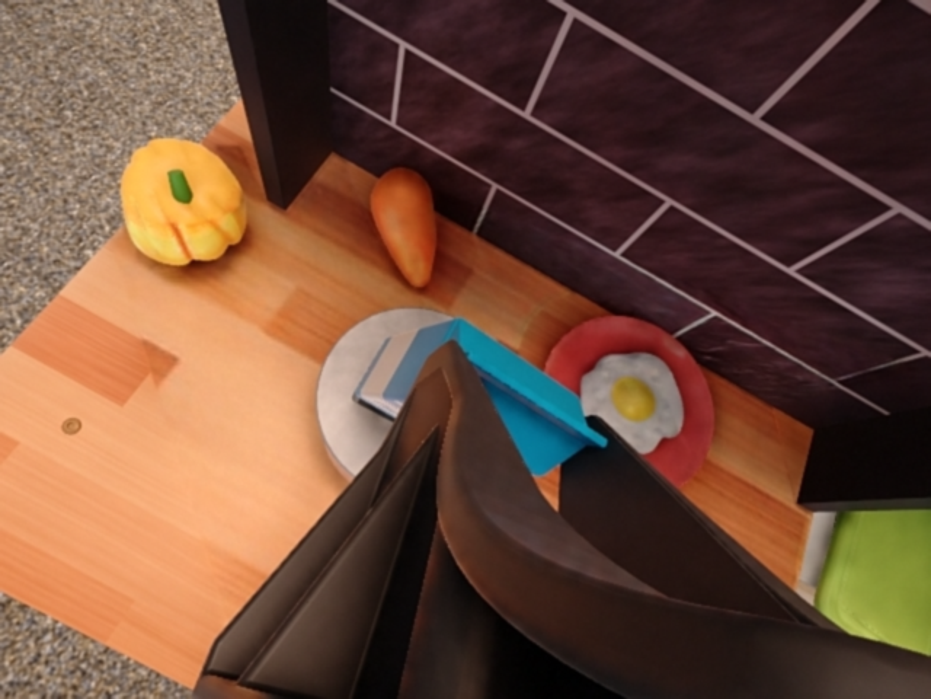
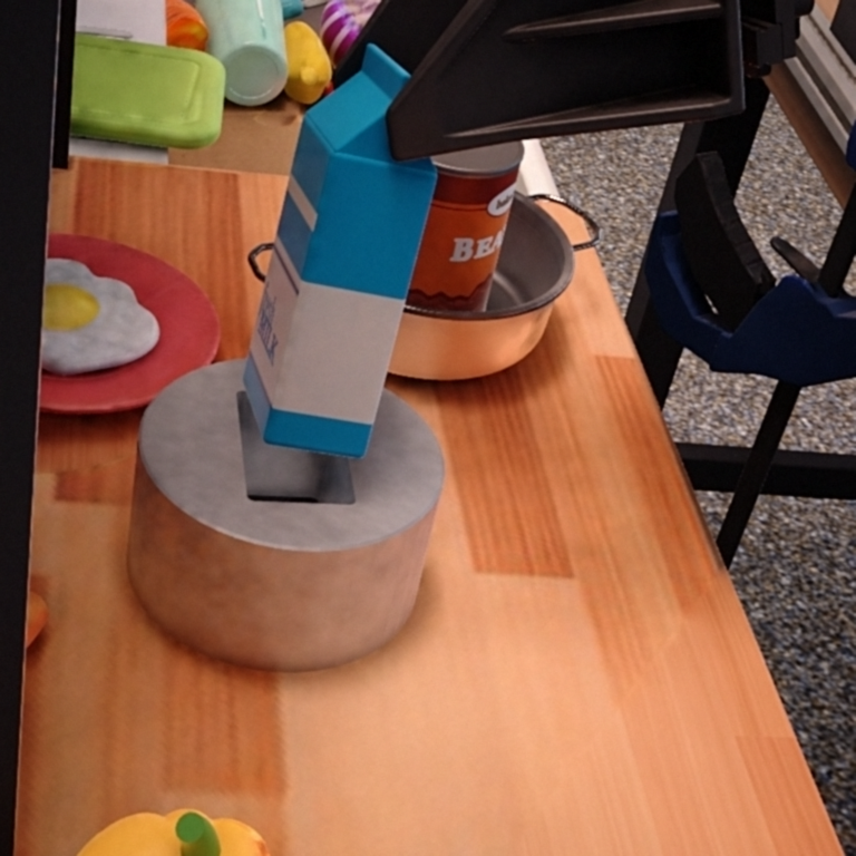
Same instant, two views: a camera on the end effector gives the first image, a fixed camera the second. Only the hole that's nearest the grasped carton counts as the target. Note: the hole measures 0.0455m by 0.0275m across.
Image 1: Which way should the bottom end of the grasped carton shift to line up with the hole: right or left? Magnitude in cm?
0.04 cm right
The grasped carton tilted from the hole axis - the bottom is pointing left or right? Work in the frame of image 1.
Left
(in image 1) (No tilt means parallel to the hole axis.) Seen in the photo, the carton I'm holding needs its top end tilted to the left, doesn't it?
Yes
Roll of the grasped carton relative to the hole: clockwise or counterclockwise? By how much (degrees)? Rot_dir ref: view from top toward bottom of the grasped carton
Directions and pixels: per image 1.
1° counterclockwise
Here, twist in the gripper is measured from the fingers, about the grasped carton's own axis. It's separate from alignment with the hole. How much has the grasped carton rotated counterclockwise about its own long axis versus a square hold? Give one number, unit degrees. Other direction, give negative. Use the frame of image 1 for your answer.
-5
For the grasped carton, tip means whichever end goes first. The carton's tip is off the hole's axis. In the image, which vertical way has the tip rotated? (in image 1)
Up
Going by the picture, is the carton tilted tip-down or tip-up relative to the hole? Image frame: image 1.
tip-up
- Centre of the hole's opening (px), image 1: (415, 396)
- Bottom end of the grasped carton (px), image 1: (417, 392)
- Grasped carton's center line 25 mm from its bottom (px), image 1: (439, 394)
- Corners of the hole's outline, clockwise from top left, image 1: (383, 342), (478, 394), (449, 452), (349, 399)
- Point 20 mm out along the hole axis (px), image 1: (422, 385)
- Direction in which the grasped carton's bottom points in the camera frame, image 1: [-0.39, 0.05, 0.92]
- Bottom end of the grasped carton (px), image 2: (300, 420)
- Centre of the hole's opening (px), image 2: (294, 445)
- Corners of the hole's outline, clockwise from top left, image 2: (235, 390), (336, 395), (356, 505), (247, 500)
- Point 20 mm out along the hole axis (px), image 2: (304, 383)
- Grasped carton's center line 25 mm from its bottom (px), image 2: (322, 329)
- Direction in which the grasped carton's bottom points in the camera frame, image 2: [-0.25, 0.91, 0.32]
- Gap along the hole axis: 0.85 cm
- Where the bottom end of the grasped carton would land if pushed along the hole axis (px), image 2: (296, 446)
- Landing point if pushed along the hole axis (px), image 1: (414, 397)
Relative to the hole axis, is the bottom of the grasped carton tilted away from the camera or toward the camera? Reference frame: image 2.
Toward
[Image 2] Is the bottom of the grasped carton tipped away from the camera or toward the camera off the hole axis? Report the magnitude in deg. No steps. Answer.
17° toward
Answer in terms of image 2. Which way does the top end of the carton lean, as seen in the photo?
Right
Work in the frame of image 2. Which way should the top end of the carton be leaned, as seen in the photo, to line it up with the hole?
Left
